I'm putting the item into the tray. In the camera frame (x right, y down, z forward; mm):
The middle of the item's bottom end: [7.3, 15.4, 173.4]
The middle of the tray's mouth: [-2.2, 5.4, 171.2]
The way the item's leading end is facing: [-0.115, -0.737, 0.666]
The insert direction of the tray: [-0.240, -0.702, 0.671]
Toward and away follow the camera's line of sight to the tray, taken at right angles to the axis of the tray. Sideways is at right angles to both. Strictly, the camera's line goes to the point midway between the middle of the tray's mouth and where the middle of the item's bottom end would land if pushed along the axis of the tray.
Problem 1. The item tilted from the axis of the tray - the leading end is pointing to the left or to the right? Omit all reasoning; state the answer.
right
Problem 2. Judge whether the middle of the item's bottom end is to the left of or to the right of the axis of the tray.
right
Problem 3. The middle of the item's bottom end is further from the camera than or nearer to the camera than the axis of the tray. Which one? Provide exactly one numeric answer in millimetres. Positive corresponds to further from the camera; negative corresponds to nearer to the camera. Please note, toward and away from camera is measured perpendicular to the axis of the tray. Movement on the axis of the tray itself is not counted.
10
